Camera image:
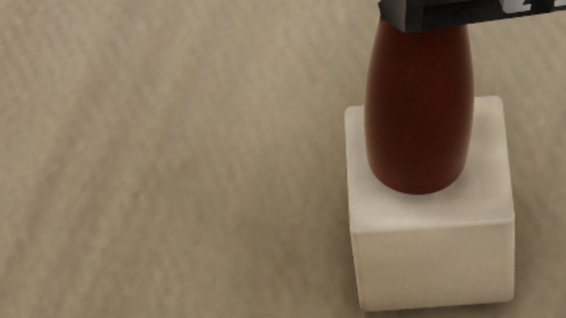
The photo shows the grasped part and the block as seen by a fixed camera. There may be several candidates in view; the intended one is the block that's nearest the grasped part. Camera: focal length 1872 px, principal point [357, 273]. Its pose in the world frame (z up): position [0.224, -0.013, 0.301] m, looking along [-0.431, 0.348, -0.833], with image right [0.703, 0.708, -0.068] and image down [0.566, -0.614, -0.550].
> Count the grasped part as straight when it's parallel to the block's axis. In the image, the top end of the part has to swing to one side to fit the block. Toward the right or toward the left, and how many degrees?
Toward the left, 4°
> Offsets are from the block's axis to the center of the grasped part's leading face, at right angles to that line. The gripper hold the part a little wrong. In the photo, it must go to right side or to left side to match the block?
Right side
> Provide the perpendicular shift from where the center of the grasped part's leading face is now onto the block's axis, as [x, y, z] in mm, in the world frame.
[0.7, 2.0, 0.0]
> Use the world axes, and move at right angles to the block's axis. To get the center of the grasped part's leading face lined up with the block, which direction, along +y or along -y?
+y
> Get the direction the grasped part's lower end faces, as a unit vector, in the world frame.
[-0.04, -0.07, -1.00]
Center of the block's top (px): [427, 159]
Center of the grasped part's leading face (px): [416, 157]
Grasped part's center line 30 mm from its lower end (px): [421, 46]
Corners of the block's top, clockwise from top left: [343, 103], [501, 91], [515, 217], [349, 229]
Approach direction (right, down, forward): [0.07, 0.55, 0.83]
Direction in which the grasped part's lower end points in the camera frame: [0.00, 0.57, 0.82]
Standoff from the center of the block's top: 0.17 cm
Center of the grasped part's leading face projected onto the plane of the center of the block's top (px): [416, 163]
